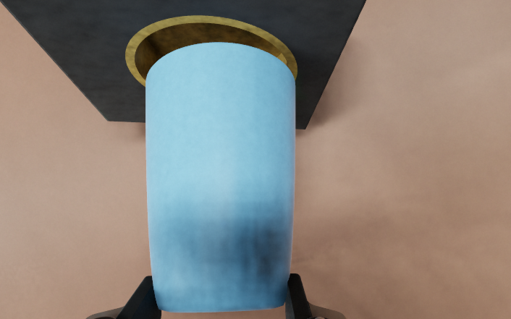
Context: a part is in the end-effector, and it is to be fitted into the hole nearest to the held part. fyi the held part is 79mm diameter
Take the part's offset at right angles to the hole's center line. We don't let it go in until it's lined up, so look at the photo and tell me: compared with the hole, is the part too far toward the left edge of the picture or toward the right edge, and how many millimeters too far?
Toward the right edge, 5.3 mm
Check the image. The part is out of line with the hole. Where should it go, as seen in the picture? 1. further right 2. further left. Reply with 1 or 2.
2
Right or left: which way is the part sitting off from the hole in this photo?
right
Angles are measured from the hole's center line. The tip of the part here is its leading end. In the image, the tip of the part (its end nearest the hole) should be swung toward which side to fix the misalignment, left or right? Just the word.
right
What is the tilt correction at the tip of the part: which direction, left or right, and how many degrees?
Right, 3°
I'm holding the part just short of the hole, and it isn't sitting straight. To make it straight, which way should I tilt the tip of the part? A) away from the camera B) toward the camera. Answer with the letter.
B
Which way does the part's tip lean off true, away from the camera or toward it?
Away
